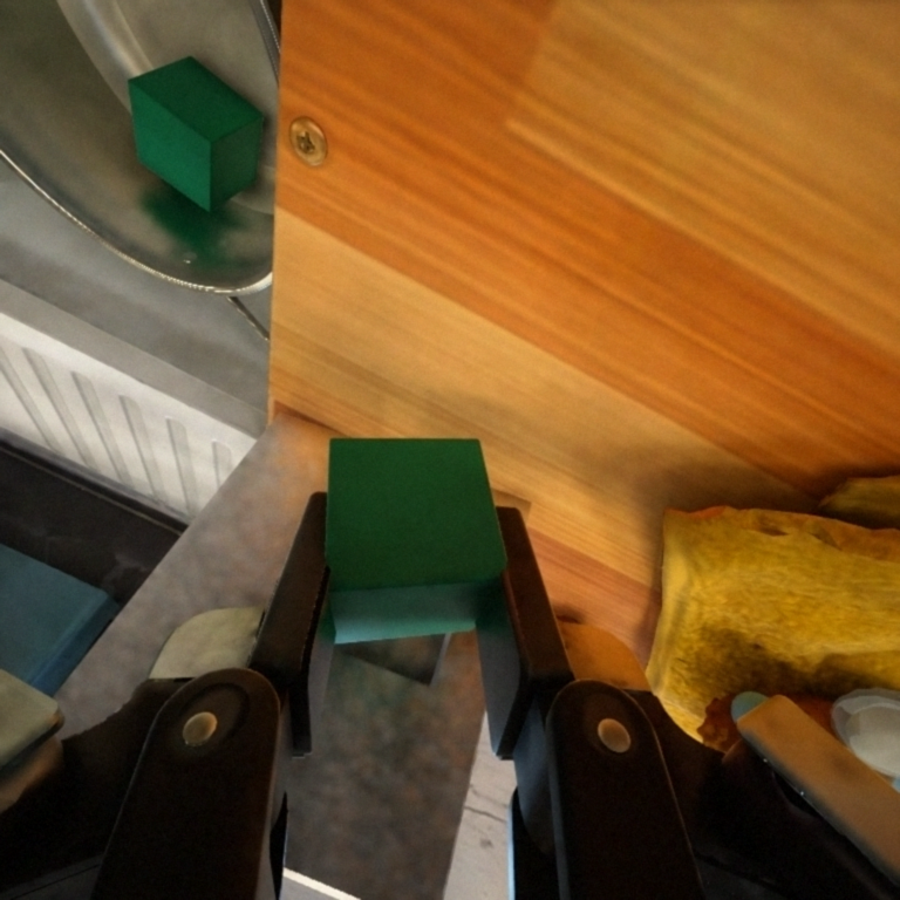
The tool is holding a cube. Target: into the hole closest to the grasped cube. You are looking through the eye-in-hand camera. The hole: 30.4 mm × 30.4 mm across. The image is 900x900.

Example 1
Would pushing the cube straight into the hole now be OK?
No. Roll the cube 25 degrees clockwise, as seen from its back end. Move the cube 1 mm right and 2 mm to the near side. Then push it straight in.
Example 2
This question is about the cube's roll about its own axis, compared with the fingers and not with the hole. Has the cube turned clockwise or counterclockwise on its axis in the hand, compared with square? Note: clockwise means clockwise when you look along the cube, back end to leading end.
counterclockwise
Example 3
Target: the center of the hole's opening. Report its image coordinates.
(395, 599)
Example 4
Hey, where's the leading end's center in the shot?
(399, 569)
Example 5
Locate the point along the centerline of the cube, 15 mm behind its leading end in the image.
(406, 539)
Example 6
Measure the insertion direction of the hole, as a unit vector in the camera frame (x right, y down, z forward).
[-0.17, 0.60, 0.78]
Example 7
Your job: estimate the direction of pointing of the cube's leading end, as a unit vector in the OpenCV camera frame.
[-0.18, 0.61, 0.77]
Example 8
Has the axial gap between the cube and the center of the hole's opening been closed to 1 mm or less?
no
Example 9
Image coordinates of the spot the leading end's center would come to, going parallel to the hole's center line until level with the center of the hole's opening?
(395, 589)
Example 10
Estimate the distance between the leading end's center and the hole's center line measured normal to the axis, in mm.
2
